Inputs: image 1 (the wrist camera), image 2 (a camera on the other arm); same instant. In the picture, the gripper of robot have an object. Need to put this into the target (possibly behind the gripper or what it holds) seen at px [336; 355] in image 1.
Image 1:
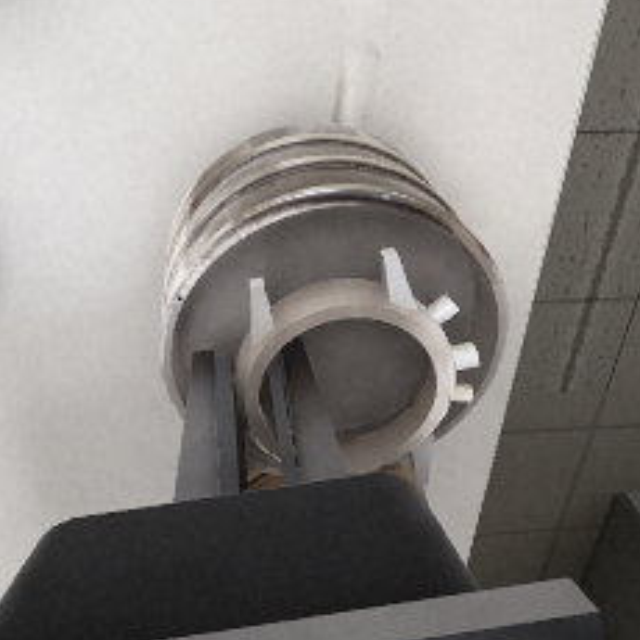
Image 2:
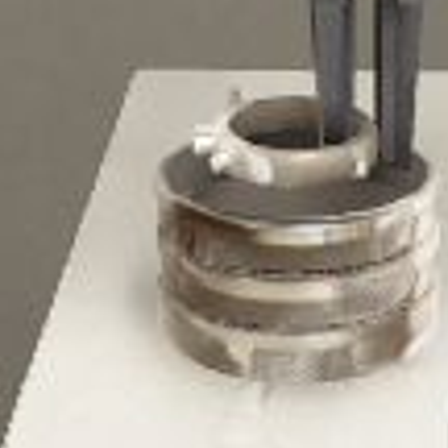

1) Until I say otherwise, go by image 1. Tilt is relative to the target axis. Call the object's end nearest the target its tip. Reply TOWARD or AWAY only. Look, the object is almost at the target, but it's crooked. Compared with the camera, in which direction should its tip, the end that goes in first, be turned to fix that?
TOWARD

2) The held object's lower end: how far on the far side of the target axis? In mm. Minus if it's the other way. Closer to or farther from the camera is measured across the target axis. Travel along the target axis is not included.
+0.5

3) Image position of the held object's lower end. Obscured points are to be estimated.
[339, 367]

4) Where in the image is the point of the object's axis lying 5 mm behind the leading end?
[344, 382]

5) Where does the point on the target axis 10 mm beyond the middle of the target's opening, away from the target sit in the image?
[346, 389]

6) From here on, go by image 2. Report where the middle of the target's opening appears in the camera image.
[295, 170]

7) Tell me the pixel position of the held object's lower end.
[295, 158]

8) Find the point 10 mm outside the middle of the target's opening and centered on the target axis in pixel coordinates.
[295, 131]

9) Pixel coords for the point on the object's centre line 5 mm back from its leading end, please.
[295, 139]

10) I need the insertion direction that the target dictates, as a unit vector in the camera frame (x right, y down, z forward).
[0.01, 0.96, 0.29]

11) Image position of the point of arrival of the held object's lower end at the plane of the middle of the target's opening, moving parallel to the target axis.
[295, 169]

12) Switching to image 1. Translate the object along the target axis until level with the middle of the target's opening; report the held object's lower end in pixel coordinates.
[336, 357]
